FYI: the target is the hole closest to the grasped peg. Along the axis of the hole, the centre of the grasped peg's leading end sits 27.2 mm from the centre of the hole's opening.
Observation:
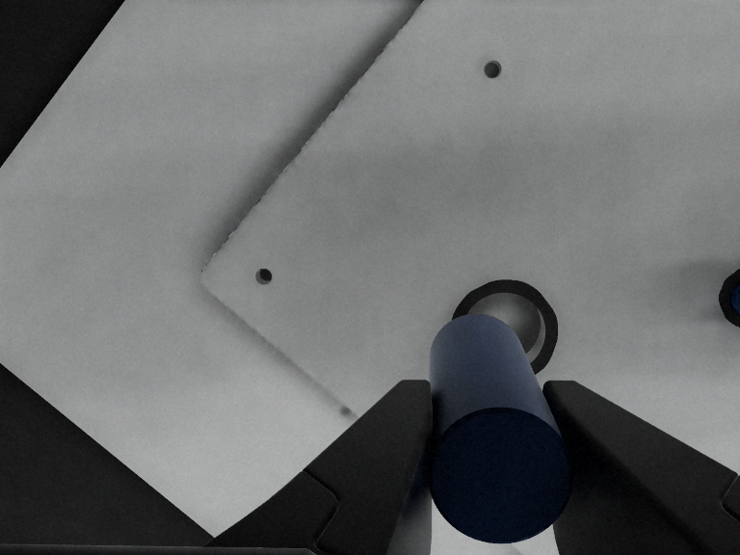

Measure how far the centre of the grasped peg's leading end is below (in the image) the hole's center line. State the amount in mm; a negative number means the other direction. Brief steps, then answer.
Leading end at [476, 358], hole at [503, 333]
Gap along the axis ≈ 27.2 mm
Pushed straight in, it lands at [467, 322]
Its miss has a component of 10.6 px toward the top of the picture
Scale that way ≈ 4.77 px/mm
Offset = 10.6 / 4.77 = 2.2 mm
Answer: -2.2

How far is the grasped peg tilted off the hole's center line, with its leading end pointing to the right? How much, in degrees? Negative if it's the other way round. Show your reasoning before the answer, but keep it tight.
Leading end at [476, 358]
30 mm back along its center line: [488, 416]
If it were straight, that would be at [490, 419]
The difference has a component of 2.9 px to the left
At about 7.5 px/mm, that's 2.9 / 7.5 = 0.4 mm
Its tail end leans asin(0.4 / 30) = 1° that way, so its leading end points to the right
Answer: 1

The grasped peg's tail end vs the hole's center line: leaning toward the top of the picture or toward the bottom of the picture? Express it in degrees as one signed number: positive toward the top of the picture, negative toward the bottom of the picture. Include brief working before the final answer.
Leading end at [476, 358]
30 mm back along its center line: [488, 416]
If it were straight, that would be at [490, 419]
The difference has a component of 3.2 px toward the top of the picture
At about 7.11 px/mm, that's 3.2 / 7.11 = 0.5 mm
Its tail end leans asin(0.5 / 30) = 1° that way, so its leading end points toward the bottom of the picture
Answer: 1

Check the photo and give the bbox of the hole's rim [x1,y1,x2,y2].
[461, 292, 546, 374]

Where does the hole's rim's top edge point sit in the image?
[504, 292]

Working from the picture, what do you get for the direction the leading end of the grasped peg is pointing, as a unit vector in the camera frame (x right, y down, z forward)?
[0.08, -0.16, 0.98]

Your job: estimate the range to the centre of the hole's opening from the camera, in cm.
16.7 cm
